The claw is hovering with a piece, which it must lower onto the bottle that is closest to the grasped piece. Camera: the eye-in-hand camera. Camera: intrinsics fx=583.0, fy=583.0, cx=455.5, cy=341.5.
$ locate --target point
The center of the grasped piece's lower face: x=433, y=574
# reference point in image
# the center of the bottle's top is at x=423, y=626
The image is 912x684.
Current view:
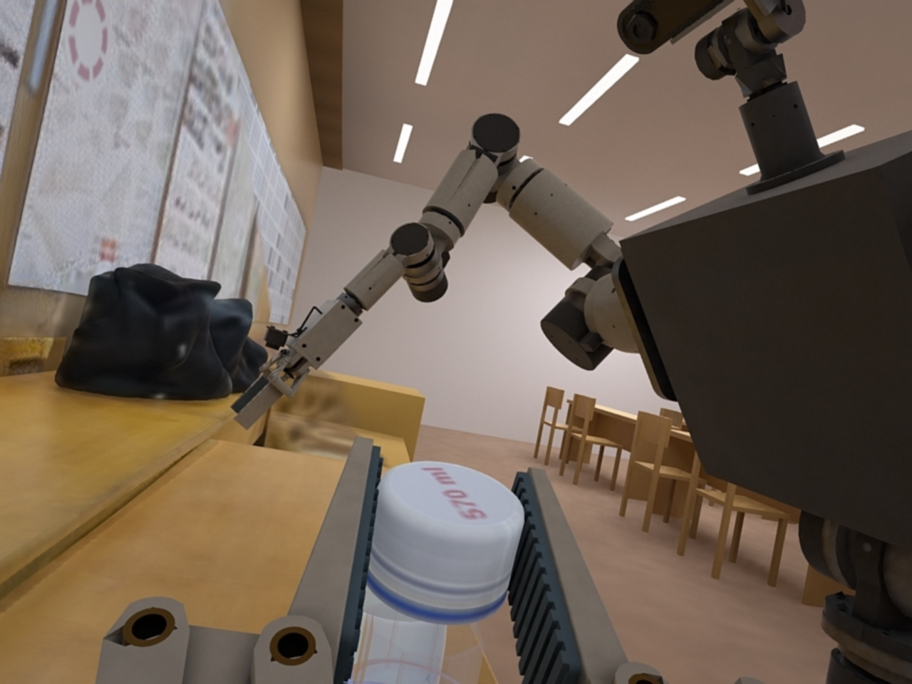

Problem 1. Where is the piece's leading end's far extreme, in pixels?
x=441, y=536

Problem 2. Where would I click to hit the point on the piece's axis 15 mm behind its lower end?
x=447, y=515

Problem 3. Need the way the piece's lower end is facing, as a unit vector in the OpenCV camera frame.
[-0.21, 0.96, 0.19]

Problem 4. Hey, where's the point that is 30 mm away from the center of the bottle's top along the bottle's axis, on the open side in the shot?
x=449, y=496

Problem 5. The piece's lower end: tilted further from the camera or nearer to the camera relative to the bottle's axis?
further

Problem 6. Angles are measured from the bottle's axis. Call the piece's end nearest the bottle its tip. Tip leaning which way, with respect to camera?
Away from the camera.

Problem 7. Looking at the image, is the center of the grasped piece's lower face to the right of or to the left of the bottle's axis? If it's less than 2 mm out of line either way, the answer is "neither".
neither
